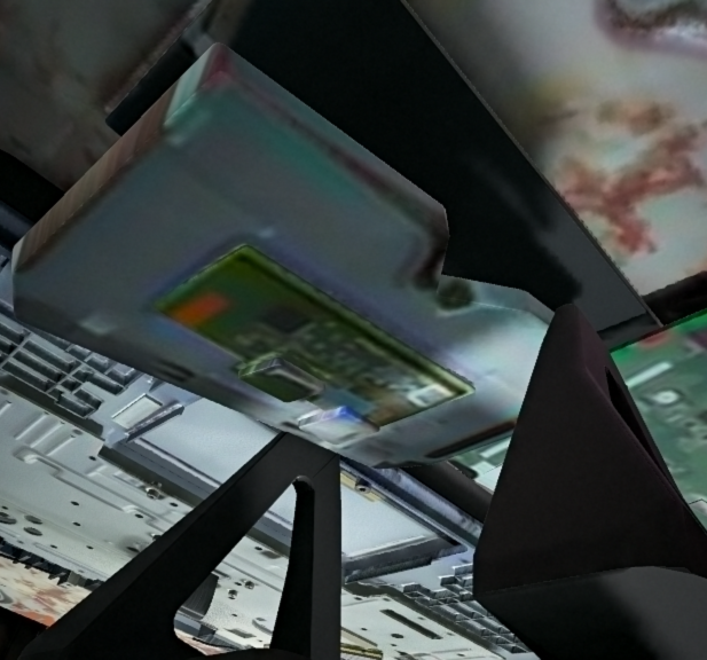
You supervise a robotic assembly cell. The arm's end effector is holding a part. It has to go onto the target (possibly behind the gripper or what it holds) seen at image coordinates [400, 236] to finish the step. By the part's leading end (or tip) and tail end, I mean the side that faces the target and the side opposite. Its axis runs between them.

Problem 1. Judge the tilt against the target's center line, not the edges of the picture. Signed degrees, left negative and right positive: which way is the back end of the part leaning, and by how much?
+14°
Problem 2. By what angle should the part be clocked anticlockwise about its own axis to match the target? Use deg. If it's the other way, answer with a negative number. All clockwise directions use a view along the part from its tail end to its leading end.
2
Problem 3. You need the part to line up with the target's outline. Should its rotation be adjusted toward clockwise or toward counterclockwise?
It should be adjusted toward counterclockwise.
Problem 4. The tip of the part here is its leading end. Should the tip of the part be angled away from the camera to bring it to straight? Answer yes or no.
yes
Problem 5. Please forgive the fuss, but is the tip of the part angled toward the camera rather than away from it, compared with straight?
Yes
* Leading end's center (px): (351, 330)
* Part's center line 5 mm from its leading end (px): (352, 351)
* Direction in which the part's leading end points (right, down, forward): [-0.05, -0.82, 0.57]
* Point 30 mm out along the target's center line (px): (381, 331)
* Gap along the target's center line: 31 mm
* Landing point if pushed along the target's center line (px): (375, 233)
